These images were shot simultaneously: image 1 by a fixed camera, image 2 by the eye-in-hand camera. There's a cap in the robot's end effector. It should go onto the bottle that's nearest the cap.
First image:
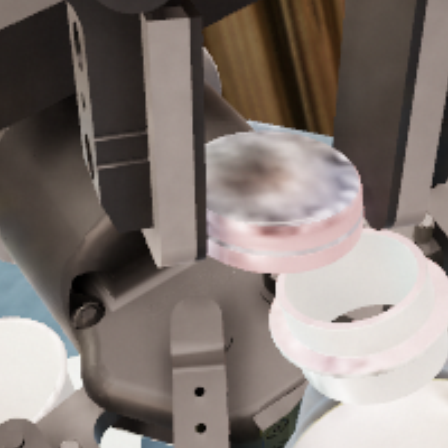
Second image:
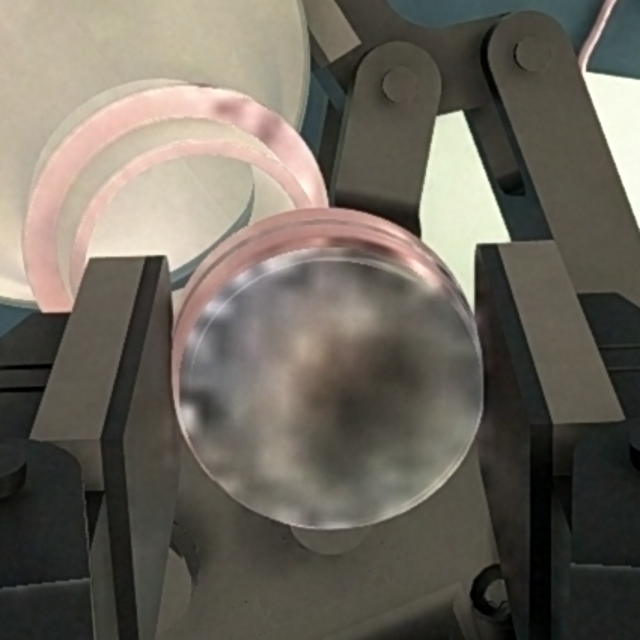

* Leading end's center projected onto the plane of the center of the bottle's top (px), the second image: (289, 303)

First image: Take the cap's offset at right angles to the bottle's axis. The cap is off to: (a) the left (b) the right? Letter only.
a

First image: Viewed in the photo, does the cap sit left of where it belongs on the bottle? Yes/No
Yes
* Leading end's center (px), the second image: (323, 353)
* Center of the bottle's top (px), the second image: (198, 262)
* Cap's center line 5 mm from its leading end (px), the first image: (274, 191)
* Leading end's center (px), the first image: (272, 218)

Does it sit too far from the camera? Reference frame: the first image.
Yes.

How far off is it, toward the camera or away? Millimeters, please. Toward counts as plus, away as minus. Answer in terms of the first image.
-3.6 mm
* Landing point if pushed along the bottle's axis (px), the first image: (288, 275)

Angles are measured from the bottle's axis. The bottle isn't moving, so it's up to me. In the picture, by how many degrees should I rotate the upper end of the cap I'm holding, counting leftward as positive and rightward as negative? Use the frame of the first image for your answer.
16°

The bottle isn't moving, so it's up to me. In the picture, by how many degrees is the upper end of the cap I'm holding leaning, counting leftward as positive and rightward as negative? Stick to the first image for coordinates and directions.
-16°
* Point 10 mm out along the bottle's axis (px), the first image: (339, 226)
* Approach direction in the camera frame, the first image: [0.21, 0.74, 0.63]
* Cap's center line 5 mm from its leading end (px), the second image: (323, 375)
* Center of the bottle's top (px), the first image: (350, 274)
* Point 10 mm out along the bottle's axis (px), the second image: (221, 302)

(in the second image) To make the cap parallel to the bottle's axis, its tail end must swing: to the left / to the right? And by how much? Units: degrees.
16 deg right

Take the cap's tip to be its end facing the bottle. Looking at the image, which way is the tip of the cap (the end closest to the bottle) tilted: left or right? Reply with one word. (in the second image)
right
